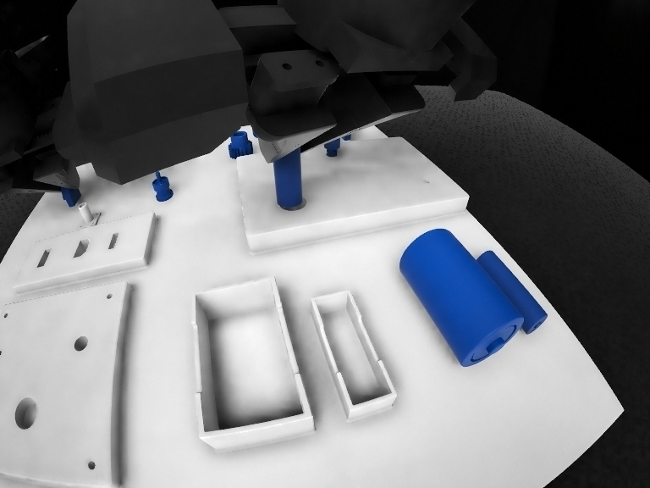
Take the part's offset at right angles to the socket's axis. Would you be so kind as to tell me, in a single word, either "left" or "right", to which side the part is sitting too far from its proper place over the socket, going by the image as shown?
left
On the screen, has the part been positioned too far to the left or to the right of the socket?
It has been positioned too far to the left.
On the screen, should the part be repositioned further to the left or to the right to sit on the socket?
It should be repositioned further to the right.
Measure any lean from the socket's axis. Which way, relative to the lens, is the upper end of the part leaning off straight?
Away from the lens
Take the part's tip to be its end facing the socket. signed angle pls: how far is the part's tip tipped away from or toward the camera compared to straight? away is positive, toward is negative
-4°
